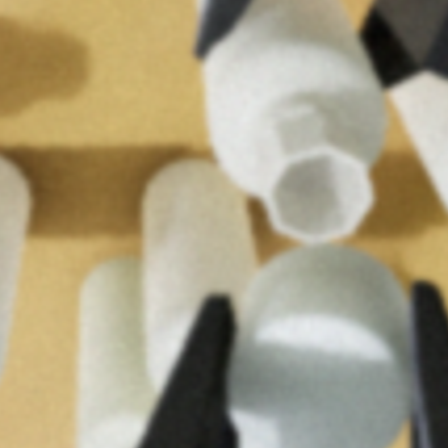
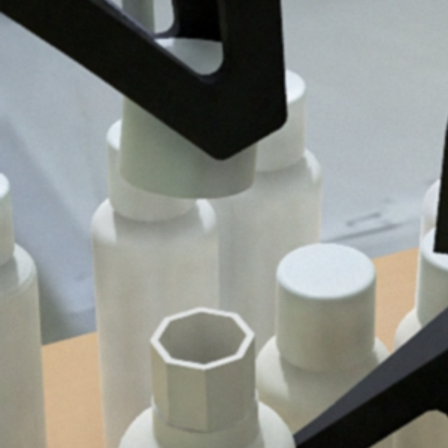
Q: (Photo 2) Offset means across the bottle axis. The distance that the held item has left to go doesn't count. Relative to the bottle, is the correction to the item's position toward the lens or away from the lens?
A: Toward the lens

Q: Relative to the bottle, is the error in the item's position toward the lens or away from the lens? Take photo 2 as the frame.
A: Away from the lens

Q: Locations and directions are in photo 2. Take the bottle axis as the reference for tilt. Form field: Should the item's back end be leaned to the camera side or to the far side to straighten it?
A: The back end should be leaned 12° to the camera side.

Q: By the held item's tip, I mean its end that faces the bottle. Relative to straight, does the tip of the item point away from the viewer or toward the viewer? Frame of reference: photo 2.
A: toward

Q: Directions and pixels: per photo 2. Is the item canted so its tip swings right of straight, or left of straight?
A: Left

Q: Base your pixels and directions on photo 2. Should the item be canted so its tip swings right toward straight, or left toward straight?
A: Right

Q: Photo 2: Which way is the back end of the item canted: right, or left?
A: It's canted right.

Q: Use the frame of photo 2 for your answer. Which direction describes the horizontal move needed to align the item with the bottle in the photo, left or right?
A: Right

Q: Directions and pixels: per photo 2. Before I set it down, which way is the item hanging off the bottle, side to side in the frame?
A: Left
